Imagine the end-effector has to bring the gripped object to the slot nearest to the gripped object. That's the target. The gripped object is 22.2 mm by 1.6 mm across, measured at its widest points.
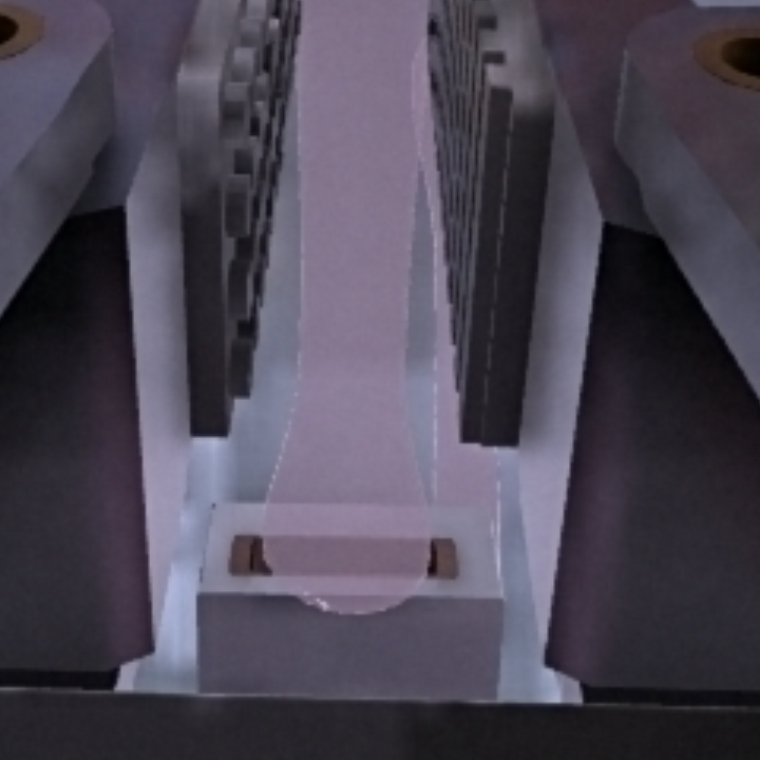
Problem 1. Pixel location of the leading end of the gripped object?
(343, 609)

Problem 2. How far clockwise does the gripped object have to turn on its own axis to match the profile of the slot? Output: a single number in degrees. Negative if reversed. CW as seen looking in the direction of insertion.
-6

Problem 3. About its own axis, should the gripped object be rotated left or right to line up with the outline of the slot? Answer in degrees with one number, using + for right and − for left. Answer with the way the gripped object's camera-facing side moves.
6

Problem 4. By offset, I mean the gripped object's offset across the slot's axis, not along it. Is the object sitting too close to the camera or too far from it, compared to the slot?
Too close

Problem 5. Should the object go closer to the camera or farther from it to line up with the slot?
Farther

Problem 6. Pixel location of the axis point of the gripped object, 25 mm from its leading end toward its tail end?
(347, 501)

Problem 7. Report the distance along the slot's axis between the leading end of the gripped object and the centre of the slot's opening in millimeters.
1 mm

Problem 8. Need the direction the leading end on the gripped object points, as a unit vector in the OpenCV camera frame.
[-0.03, 0.81, 0.59]

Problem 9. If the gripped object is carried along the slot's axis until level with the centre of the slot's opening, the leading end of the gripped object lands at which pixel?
(343, 617)

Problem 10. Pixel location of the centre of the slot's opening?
(343, 556)

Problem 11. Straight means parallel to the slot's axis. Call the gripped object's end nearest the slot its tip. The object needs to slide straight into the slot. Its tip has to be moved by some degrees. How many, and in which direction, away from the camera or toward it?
18 degrees, toward the camera.

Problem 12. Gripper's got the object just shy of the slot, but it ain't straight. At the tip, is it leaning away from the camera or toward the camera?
Away

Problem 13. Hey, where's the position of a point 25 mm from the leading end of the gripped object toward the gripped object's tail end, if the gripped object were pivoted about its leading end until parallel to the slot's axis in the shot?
(347, 456)
